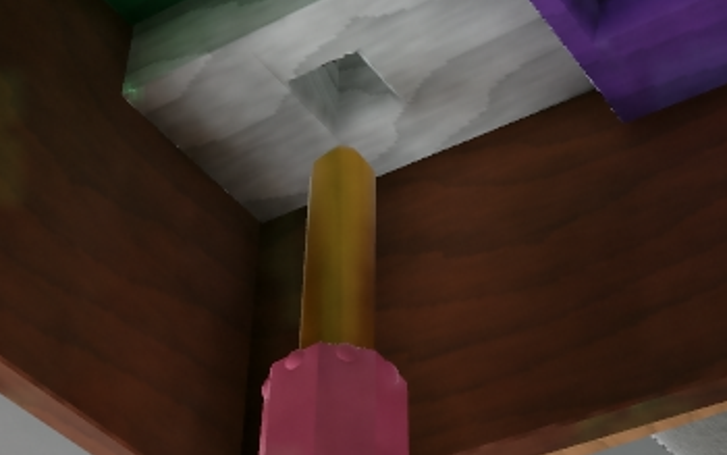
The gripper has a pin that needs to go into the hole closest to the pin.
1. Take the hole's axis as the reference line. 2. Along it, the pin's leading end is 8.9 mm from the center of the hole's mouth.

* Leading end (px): (343, 156)
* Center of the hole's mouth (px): (346, 93)
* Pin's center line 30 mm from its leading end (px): (334, 396)
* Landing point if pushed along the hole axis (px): (345, 91)
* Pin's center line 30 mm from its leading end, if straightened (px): (333, 430)
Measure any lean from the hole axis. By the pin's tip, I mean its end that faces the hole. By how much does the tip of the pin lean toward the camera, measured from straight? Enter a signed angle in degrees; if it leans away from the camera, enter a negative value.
-9°
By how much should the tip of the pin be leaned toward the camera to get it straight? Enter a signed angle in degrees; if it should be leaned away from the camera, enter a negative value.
9°
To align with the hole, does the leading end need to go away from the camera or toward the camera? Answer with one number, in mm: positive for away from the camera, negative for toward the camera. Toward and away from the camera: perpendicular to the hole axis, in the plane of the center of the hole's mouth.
0.3
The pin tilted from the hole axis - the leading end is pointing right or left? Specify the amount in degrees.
0°
